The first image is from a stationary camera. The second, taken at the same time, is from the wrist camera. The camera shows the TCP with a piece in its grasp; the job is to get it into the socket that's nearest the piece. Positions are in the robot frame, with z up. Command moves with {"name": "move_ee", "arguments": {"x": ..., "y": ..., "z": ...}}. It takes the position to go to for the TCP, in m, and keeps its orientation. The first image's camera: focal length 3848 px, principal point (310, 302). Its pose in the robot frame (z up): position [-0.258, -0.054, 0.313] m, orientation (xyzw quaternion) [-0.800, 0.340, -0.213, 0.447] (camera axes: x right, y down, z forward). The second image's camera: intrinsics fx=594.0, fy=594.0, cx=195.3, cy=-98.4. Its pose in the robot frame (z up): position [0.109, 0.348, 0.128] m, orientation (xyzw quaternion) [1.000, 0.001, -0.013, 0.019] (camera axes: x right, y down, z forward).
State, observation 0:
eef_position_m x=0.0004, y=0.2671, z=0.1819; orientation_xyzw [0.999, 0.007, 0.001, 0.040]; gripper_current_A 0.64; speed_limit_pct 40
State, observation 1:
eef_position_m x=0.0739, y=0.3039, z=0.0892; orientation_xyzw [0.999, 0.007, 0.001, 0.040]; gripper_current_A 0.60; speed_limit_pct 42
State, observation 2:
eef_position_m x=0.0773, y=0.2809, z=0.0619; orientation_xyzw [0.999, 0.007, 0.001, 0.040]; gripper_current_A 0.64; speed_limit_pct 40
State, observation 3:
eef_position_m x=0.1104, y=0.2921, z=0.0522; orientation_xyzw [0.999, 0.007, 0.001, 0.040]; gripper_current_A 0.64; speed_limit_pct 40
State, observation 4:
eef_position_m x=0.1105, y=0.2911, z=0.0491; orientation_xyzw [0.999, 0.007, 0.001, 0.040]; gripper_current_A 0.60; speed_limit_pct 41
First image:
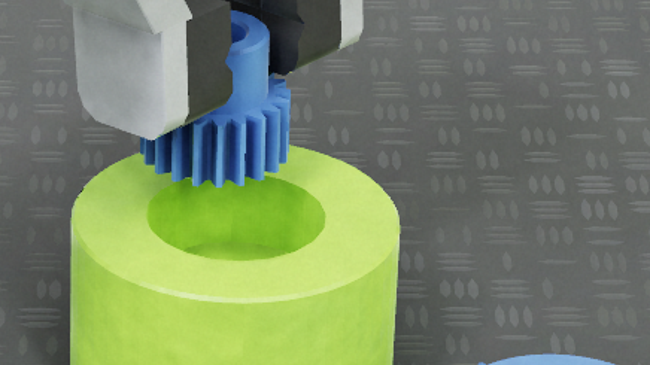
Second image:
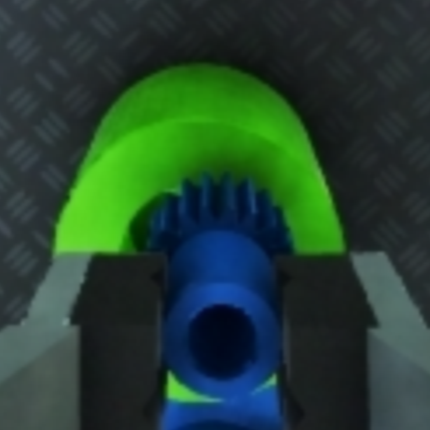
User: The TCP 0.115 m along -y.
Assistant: {"name": "move_ee", "arguments": {"x": 0.1105, "y": 0.1761, "z": 0.0491}}
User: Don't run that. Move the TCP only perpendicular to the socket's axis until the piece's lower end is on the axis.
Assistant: {"name": "move_ee", "arguments": {"x": 0.1072, "y": 0.2833, "z": 0.0491}}
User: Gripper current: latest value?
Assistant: 0.60 A
